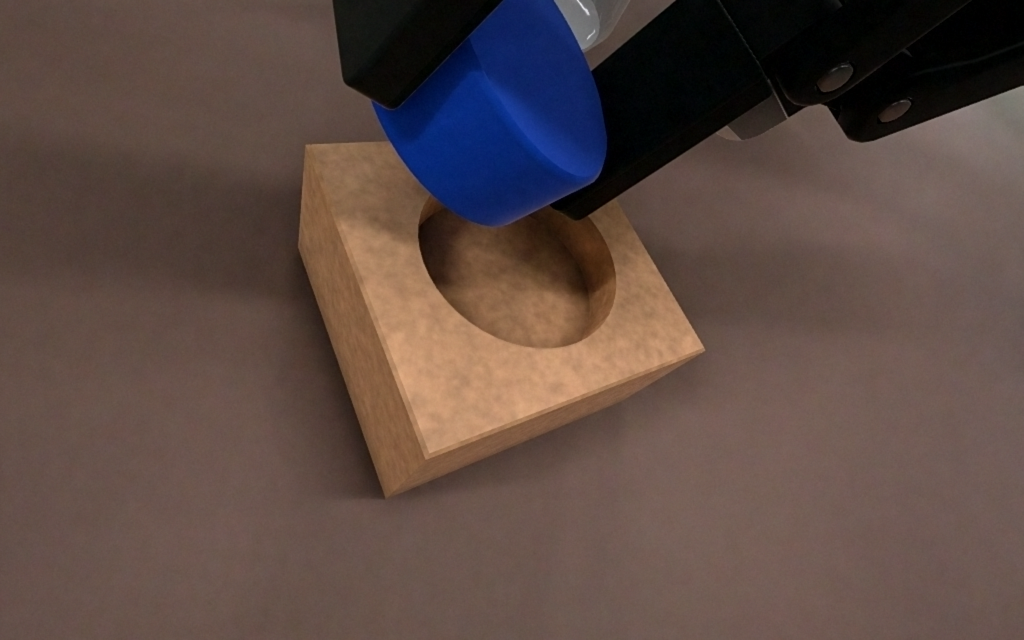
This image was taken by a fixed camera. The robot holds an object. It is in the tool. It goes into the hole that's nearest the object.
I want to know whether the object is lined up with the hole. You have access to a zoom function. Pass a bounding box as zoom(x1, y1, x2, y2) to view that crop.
zoom(90, 0, 700, 610)
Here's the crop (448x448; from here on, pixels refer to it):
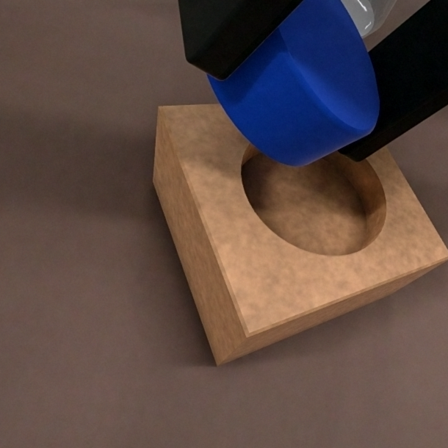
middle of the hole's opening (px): (318, 184)
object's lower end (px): (271, 86)
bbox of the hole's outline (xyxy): [241, 123, 386, 255]
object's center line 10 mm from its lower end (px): (305, 62)
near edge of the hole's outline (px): (293, 245)
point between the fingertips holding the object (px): (279, 91)
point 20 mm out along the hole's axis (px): (357, 128)
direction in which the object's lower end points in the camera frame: [-0.76, 0.26, 0.59]
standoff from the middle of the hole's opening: 12.1 mm
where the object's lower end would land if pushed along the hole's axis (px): (257, 124)

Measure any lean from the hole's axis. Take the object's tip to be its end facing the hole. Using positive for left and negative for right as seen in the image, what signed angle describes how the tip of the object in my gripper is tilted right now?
27°

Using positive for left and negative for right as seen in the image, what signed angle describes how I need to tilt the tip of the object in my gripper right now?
-27°

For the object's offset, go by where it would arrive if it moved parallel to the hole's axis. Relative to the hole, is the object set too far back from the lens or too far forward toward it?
Too far back from the lens, 8.0 mm.

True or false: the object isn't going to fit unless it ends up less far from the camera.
True
